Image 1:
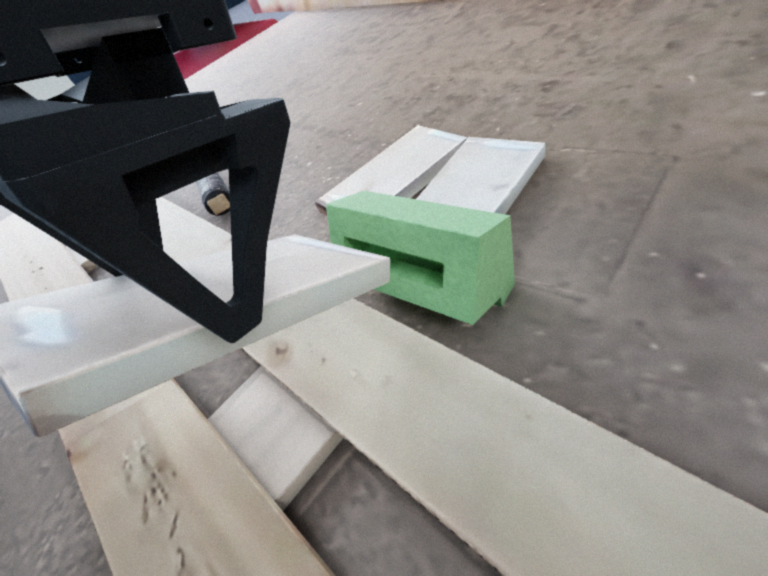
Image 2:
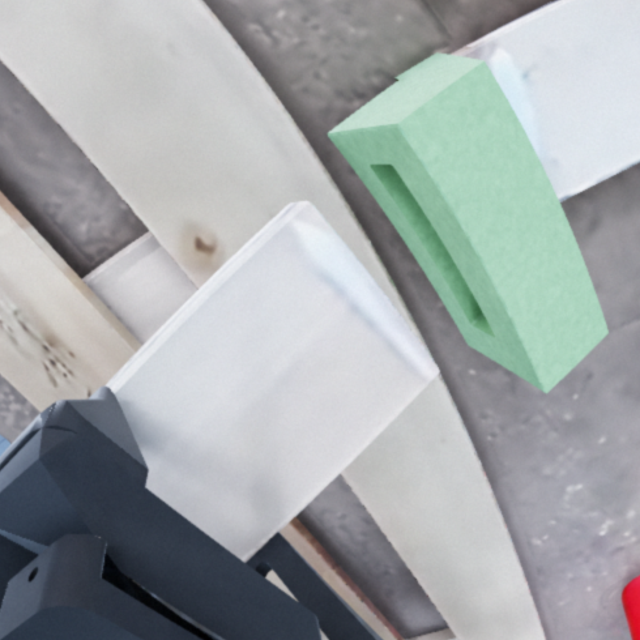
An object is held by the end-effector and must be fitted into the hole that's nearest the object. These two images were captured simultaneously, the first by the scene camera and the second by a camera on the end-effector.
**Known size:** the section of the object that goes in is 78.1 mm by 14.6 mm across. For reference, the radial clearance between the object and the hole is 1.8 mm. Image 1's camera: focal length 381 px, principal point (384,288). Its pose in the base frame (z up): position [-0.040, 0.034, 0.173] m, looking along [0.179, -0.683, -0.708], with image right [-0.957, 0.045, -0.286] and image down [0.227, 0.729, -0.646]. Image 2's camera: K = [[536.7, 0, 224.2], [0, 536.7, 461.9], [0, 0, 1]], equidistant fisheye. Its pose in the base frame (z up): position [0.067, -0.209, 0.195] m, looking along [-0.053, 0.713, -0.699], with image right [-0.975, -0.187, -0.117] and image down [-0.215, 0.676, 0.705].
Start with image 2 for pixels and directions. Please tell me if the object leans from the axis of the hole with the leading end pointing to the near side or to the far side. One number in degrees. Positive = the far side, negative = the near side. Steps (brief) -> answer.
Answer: If it were straight, the object would be seen about 78° from end-on
It's seen about 72° from end-on
Its rear end leans 78 - 72 = 6° to the near side, so its leading end points to the far side
Final answer: 6
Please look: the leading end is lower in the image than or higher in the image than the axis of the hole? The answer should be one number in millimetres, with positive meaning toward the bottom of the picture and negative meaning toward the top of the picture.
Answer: -5.2
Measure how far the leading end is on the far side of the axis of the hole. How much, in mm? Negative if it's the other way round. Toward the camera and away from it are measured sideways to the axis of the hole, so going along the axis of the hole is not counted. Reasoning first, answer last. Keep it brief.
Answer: Image 2: leading end at (374,288), hole at (438,253)
Image 1: leading end at (339,256), hole at (389,261)
Let g be the gap along the axis, d the offset away from image 2's camera, and s the offset downward in image 2
s ≈ -5.2 mm
In image 2 it looks 24.4 mm out along the axis: 0.94 g + 0.34 d = 24.4
In image 1 it looks -17.7 mm across the axis (down is positive): 0.99 d + 0.17 s = -17.7
Solving: g = 32.1 mm, d = -17.0 mm
Final answer: -17.0
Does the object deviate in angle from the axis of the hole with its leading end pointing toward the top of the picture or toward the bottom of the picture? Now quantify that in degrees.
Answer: up, 4 degrees
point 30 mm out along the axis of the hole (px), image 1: (358,279)
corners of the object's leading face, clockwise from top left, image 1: (296,233), (391,257), (390,282), (298,255)
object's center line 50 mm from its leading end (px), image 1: (270,278)
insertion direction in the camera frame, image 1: [0.63, -0.40, 0.67]
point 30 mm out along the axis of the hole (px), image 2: (381,302)
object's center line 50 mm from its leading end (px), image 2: (270,392)
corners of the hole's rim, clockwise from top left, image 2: (368,164), (391,164), (496,338), (471,325)
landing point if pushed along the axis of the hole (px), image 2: (440,231)
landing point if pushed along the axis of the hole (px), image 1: (373,239)
